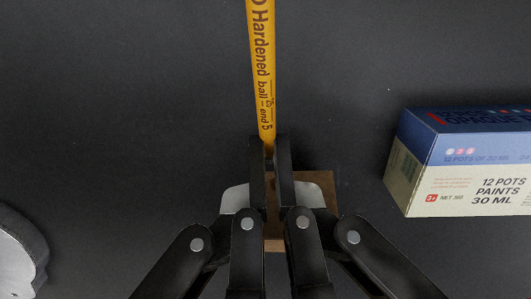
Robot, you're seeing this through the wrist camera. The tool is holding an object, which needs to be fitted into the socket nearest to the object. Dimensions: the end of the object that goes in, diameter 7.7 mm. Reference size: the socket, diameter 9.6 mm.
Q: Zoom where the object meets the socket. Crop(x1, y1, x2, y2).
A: crop(230, 120, 330, 220)
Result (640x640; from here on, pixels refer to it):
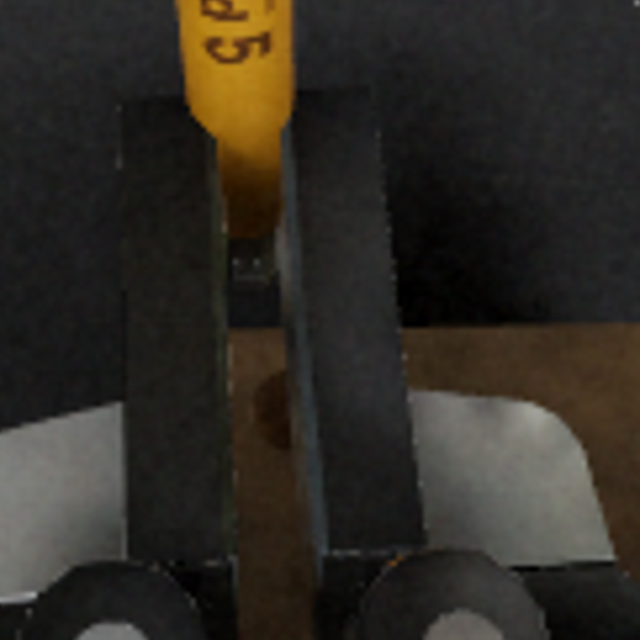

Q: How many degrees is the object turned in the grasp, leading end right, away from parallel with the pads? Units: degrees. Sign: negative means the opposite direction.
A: 0

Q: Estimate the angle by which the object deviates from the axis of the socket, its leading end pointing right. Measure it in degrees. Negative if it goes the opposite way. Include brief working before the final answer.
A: Leading end at [249, 269]
30 mm back along its center line: [236, 57]
If it were straight, that would be at [213, 57]
The difference has a component of 23.1 px right
At about 14.25 px/mm, that's 23.1 / 14.25 = 1.6 mm
Its rear end leans asin(1.6 / 30) = 3° that way, so its leading end points left
Answer: -3

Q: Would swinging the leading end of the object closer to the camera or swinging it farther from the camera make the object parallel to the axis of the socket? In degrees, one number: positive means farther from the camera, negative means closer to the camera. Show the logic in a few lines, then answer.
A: Leading end at [249, 269]
30 mm back along its center line: [236, 57]
If it were straight, that would be at [213, 57]
The difference has a component of 3.9 px closer to the camera
At about 11.3 px/mm, that's 3.9 / 11.3 = 0.3 mm
Its rear end leans asin(0.3 / 30) = 1° that way, so its leading end points farther from the camera
Answer: -1
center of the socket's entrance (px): [296, 409]
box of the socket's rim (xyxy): [250, 367, 343, 452]
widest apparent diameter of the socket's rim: 92 px
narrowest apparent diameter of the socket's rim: 84 px
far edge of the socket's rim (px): [290, 368]
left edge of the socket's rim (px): [251, 416]
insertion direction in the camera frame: [0.10, 0.54, 0.84]
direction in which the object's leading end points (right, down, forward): [0.04, 0.54, 0.84]
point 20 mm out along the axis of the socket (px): [283, 317]
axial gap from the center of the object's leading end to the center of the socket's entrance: 32.5 mm
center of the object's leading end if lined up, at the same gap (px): [273, 249]
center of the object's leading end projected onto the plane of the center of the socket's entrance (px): [276, 426]
